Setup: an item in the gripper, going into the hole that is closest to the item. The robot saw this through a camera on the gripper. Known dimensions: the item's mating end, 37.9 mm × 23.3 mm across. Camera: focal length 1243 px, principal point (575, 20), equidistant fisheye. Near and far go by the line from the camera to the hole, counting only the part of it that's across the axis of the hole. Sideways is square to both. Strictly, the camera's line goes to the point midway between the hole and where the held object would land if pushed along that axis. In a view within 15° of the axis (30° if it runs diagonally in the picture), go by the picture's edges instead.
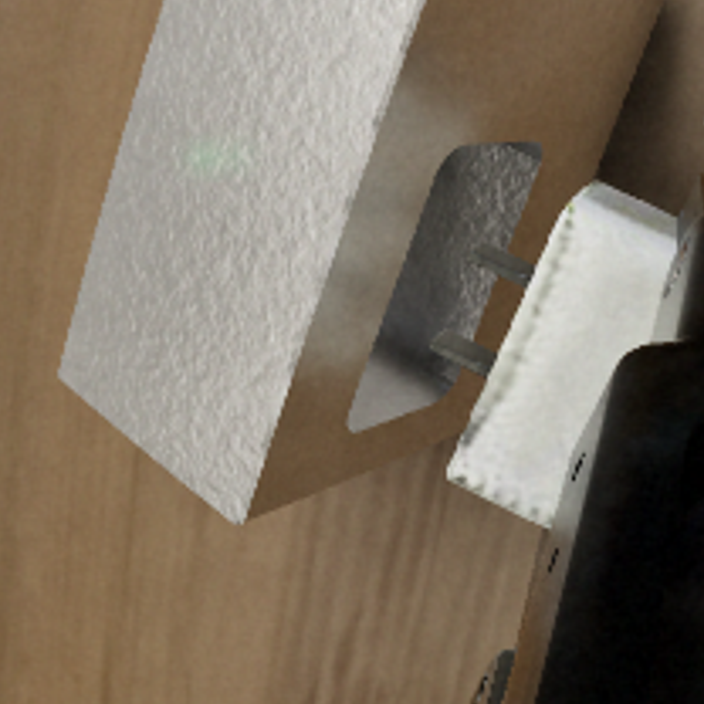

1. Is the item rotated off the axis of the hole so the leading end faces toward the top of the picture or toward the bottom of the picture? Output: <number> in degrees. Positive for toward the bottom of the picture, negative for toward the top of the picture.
4
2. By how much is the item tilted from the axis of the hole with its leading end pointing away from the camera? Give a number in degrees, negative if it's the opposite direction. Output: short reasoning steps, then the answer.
If it were straight, the item would be seen about 66° from end-on
It's seen about 81° from end-on
Its back end leans 81 - 66 = 15° further from the camera, so its leading end points nearer to the camera
=> -15
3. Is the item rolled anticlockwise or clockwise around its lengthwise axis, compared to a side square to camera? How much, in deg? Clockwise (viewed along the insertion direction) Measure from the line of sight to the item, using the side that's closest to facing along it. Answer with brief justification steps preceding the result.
Across its leading end, its midline runs from (434, 343) to (476, 244)
Square to the camera, that would run from (429, 345) to (480, 243)
So it's rolled about 20° anticlockwise
=> Anticlockwise, 20°
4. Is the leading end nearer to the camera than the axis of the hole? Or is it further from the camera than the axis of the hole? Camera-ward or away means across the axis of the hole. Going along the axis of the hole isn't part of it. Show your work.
Leading end at (454, 294), hole at (448, 285)
Gap along the axis ≈ 6.0 mm
Pushed straight in, it lands at (417, 272)
Its miss has a component of 33.2 px nearer to the camera
Scale that way ≈ 3.37 px/mm
Offset = 33.2 / 3.37 = 9.9 mm
=> Nearer
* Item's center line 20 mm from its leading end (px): (602, 365)
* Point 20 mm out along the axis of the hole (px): (573, 358)
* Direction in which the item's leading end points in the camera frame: [-0.90, -0.40, 0.16]
